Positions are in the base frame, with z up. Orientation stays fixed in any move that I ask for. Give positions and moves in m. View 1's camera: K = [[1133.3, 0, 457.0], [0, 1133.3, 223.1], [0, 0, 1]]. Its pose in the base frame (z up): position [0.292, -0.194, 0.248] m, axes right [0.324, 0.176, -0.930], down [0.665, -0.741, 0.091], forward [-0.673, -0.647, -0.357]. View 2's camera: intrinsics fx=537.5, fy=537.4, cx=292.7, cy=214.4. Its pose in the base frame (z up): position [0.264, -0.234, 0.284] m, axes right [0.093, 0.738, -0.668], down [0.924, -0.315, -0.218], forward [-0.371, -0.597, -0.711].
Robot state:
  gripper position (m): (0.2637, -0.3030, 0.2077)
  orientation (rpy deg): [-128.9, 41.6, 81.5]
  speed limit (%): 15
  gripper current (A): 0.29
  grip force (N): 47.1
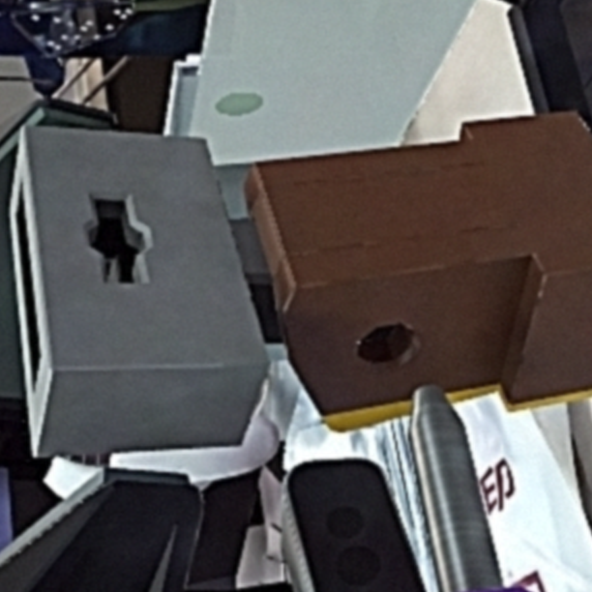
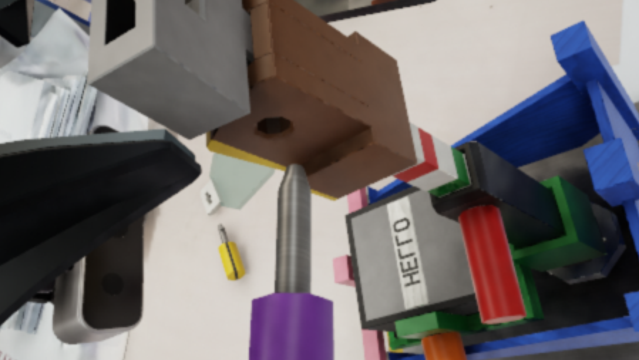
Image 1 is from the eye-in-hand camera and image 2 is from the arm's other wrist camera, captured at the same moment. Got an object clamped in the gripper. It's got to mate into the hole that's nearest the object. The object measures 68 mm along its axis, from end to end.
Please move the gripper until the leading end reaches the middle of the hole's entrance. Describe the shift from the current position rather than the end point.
(-0.0111, -0.0038, 0.0013)
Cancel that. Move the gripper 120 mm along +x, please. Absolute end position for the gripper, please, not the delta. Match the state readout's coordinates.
(0.3837, -0.3030, 0.2077)
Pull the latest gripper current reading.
0.29 A
